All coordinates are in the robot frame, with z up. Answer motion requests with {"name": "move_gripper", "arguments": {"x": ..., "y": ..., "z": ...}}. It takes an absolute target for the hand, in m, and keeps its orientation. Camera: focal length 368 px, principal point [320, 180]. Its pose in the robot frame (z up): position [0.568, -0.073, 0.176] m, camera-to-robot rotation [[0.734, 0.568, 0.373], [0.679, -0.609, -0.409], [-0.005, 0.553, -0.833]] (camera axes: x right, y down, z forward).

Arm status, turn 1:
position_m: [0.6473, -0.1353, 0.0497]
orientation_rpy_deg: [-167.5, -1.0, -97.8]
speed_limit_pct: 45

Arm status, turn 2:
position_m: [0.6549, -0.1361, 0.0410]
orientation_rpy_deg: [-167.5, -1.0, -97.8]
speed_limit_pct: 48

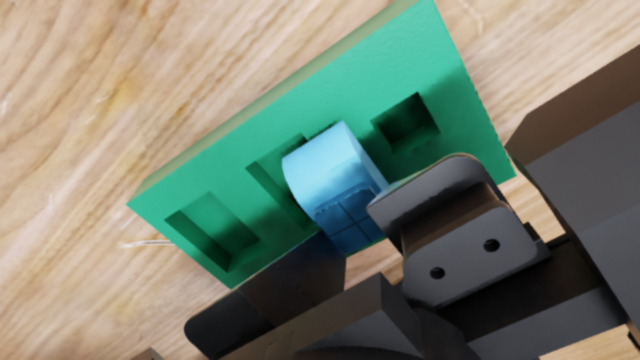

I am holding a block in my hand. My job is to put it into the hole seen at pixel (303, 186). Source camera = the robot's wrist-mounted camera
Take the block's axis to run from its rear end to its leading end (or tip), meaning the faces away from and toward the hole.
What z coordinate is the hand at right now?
0.0410 m

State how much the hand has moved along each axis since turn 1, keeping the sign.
[0.0076, -0.0008, -0.0087]

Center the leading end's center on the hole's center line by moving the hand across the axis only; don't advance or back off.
{"name": "move_gripper", "arguments": {"x": 0.6499, "y": -0.1578, "z": 0.0410}}
